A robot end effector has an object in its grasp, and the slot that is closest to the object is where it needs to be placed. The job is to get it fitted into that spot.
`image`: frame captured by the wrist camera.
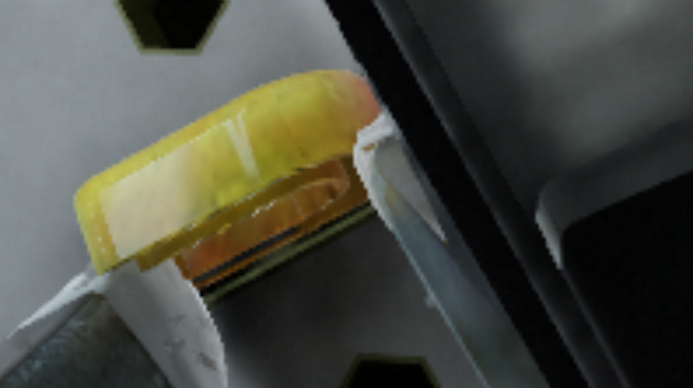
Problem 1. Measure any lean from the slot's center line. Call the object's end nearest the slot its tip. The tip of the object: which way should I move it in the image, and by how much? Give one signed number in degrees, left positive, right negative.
9.8°
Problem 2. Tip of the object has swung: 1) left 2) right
2
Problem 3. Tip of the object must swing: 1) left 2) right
1
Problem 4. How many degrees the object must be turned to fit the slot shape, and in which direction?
2.0° counterclockwise
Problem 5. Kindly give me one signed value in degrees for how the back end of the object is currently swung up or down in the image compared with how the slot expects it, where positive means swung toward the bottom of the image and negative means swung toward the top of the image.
-11.1°
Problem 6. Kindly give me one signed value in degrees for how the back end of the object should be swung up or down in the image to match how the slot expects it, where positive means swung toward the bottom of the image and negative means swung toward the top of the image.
+11.1°
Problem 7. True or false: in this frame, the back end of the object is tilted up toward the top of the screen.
True
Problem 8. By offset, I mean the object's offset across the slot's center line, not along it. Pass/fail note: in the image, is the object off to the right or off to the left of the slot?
Off to the right
